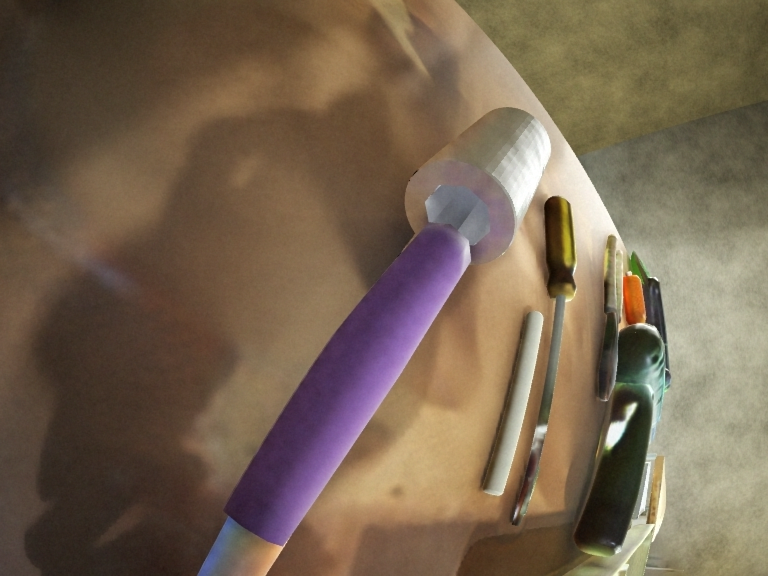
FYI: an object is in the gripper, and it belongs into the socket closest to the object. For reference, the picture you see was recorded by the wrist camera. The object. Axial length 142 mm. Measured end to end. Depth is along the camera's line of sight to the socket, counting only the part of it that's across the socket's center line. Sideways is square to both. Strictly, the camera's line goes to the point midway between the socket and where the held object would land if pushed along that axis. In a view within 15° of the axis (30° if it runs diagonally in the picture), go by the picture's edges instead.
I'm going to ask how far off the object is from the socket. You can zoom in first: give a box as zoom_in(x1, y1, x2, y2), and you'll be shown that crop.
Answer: zoom_in(280, 110, 590, 420)
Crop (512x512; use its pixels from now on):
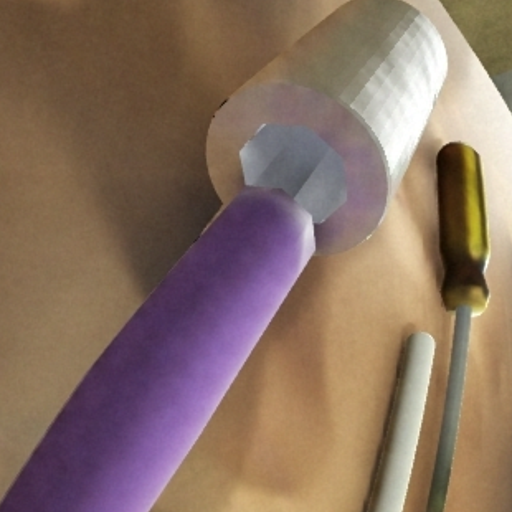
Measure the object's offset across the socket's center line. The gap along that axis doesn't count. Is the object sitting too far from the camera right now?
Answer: Yes
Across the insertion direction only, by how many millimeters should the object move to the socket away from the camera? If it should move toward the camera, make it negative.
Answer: -7.6 mm
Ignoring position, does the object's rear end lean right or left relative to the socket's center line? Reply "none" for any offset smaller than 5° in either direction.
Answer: none
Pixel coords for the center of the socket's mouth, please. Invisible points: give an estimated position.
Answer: (292, 175)
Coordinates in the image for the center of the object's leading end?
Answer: (270, 227)
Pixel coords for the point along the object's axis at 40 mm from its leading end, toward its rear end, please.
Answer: (90, 469)
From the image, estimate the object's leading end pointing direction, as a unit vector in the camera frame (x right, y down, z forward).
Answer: [0.50, -0.61, 0.61]
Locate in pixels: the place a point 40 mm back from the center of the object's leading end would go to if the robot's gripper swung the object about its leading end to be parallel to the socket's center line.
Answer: (88, 468)
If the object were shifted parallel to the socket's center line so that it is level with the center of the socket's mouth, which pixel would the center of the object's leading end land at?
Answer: (275, 220)
